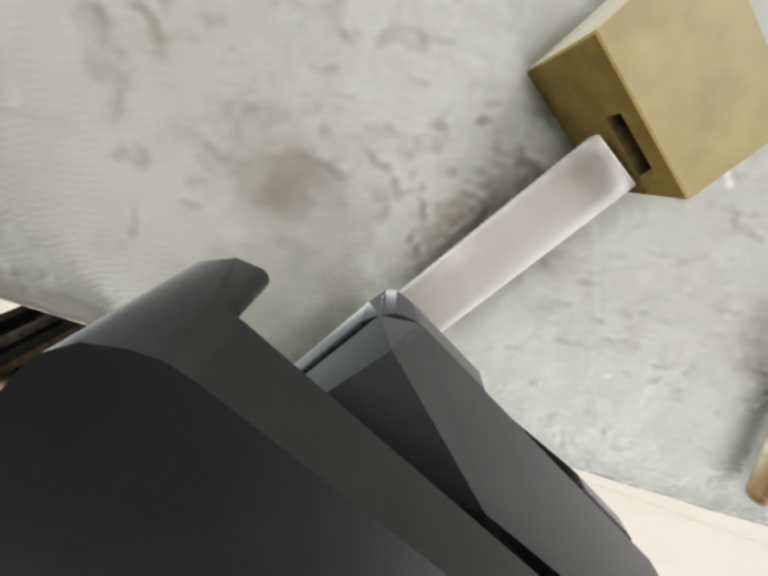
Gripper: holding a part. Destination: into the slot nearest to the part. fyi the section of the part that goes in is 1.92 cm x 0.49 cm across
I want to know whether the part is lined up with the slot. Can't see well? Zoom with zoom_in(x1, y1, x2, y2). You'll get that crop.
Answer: zoom_in(390, 60, 710, 380)
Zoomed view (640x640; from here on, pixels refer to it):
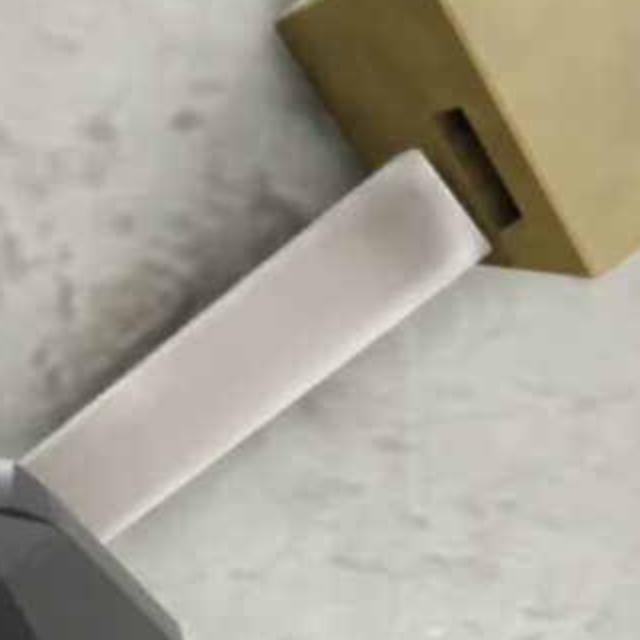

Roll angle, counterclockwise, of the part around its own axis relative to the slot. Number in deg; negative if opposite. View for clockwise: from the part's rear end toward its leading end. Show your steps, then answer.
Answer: Across its leading end, its midline runs from (410, 147) to (486, 248)
Matched to the slot, that would run from (415, 146) to (481, 248)
So it's rolled about 8° counterclockwise
So: 8

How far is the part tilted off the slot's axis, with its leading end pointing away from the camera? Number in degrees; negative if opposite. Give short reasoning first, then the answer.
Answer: If it were straight, the part would be seen about 66° from end-on
It's seen about 70° from end-on
Its rear end leans 70 - 66 = 4° away from the camera, so its leading end points towards the camera
So: -4

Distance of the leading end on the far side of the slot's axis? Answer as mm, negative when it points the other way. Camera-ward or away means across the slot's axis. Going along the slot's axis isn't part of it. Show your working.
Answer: Leading end at (449, 198), slot at (482, 175)
Gap along the axis ≈ 1.3 mm
Pushed straight in, it lands at (457, 192)
Its miss has a component of 30.4 px away from the camera
Scale that way ≈ 3.82 px/mm
Offset = 30.4 / 3.82 = 8.0 mm
So: 8.0

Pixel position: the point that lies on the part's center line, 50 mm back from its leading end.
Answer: (173, 415)

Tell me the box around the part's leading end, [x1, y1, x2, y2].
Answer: [403, 145, 495, 248]

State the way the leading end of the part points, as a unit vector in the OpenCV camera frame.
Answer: [0.73, -0.62, -0.28]

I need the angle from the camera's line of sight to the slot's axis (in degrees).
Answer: 64°

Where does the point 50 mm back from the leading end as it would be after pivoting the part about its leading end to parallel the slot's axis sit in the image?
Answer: (172, 414)
